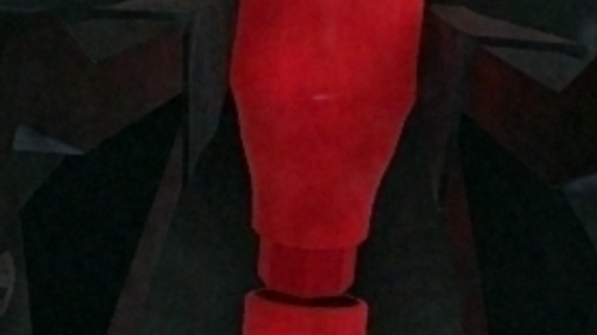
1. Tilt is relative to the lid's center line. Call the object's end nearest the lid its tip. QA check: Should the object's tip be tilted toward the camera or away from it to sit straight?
The tip should be tilted 15° toward the camera.
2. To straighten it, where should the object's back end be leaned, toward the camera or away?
It should be leaned away from the camera.
